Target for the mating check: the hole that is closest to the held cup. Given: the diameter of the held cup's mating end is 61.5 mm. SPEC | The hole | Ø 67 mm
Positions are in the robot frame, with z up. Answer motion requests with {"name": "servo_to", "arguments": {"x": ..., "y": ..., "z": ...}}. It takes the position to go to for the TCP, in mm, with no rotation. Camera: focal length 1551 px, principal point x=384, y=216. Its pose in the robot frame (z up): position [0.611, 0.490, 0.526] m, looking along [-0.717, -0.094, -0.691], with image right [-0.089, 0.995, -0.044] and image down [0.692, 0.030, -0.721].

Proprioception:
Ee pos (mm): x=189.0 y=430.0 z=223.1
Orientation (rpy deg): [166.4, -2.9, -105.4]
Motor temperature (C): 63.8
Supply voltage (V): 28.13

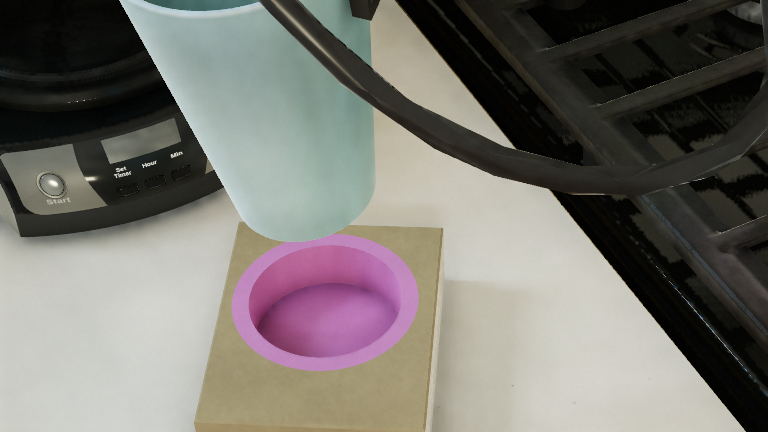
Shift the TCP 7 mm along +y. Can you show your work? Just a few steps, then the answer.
Now at x=189.0 y=430.0 z=223.1
Move by x=0.0 y=7.0 z=0.0
x: 189.0 + 0.0 = 189.0
y: 430.0 + 7.0 = 437.0
z: 223.1 + 0.0 = 223.1
Answer: {"name": "servo_to", "arguments": {"x": 189.0, "y": 437.0, "z": 223.1}}
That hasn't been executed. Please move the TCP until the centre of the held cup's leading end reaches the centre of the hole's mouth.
{"name": "servo_to", "arguments": {"x": 169.6, "y": 429.1, "z": 140.6}}
